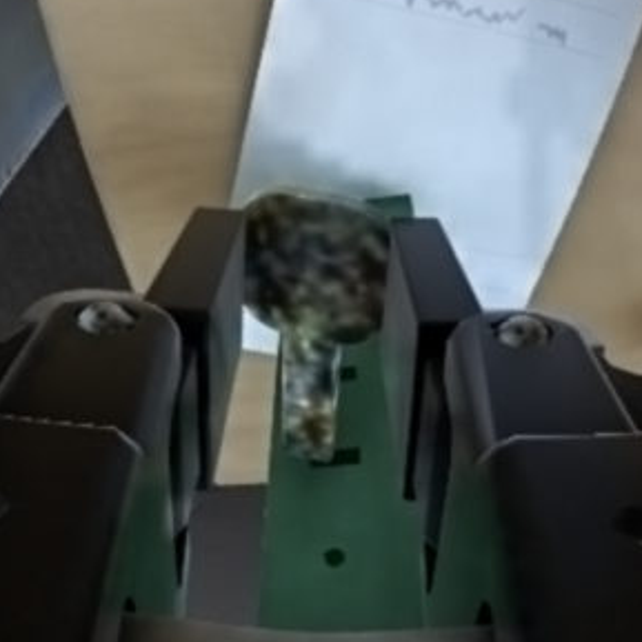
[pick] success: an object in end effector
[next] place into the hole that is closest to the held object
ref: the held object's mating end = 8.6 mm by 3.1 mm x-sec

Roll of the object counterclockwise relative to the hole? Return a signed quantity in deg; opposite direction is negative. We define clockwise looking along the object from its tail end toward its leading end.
-15
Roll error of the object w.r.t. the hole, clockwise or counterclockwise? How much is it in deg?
15° clockwise
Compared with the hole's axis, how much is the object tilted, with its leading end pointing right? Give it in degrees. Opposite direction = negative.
-11
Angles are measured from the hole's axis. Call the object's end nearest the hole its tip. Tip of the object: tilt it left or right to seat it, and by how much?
Right by 11°
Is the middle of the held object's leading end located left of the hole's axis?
Yes
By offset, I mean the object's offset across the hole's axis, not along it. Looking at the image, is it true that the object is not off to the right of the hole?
Yes
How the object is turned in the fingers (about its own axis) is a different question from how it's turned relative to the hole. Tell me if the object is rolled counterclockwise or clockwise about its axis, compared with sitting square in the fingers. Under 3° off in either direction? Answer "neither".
Clockwise
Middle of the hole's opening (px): (333, 457)
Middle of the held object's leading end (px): (308, 451)
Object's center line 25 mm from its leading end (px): (312, 351)
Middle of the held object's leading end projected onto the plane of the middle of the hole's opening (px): (311, 460)
